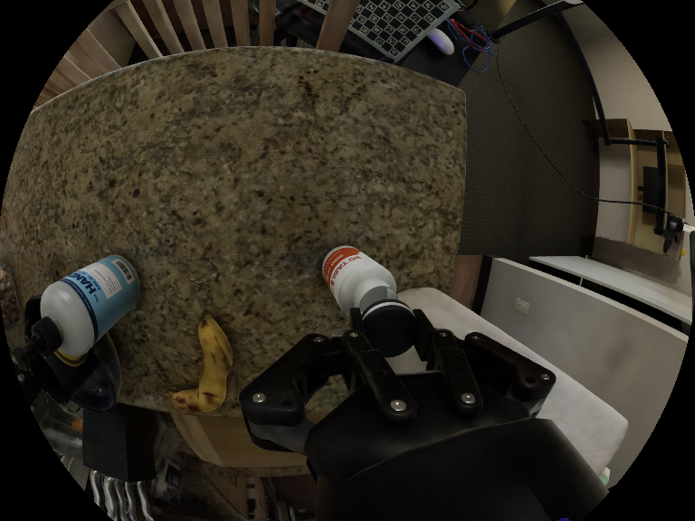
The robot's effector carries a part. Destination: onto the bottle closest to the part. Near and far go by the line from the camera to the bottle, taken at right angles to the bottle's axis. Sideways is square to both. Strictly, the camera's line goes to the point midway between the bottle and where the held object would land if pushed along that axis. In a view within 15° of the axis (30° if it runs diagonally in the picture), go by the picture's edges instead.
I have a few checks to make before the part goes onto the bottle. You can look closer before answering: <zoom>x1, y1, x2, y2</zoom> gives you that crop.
<zoom>320, 260, 440, 380</zoom>
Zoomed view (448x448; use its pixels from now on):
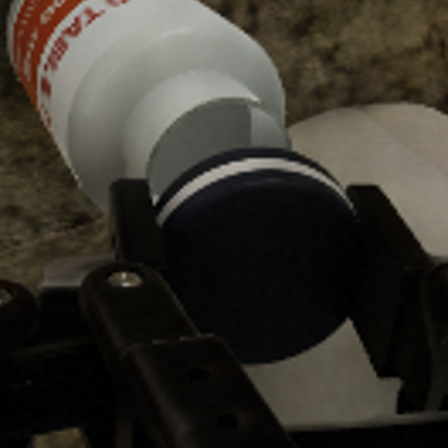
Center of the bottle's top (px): (221, 171)
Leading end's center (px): (249, 240)
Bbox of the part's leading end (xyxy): [144, 145, 351, 324]
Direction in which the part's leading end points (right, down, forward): [-0.01, -0.27, 0.96]
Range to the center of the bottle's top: 17.9 cm
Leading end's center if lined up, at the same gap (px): (249, 202)
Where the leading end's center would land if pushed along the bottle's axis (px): (221, 208)

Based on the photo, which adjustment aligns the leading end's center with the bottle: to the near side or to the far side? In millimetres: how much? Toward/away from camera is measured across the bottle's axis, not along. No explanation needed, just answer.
6.8 mm to the near side

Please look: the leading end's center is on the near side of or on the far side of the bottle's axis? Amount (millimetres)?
6.8 mm to the far side

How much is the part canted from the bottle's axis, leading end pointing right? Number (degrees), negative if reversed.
12

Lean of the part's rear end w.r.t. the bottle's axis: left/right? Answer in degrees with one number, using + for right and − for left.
-12
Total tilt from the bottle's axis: 15°
